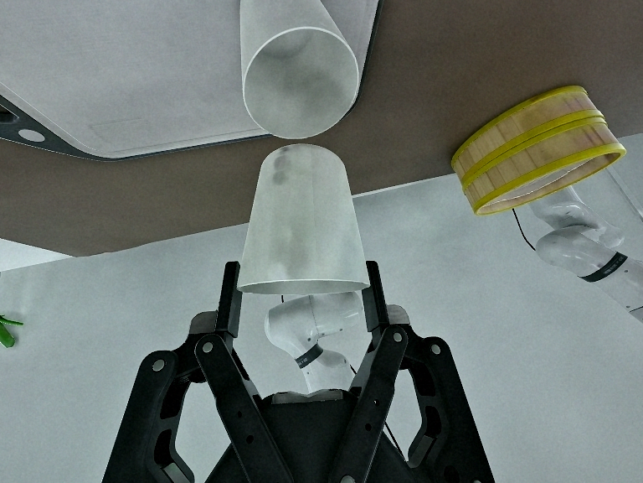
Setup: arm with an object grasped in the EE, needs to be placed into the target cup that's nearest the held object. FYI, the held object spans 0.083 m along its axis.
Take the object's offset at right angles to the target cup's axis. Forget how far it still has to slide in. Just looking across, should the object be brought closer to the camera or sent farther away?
closer

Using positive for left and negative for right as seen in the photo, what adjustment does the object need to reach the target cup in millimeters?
-13 mm

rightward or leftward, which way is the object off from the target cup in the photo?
leftward

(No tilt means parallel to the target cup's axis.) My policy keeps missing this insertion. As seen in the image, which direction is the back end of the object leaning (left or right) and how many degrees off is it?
Left, 12 degrees

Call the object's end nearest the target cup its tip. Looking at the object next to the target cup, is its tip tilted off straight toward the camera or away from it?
Its tip is tilted off away from the camera.

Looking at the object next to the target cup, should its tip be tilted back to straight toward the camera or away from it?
Its tip should be tilted back toward the camera.

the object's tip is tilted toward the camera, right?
no
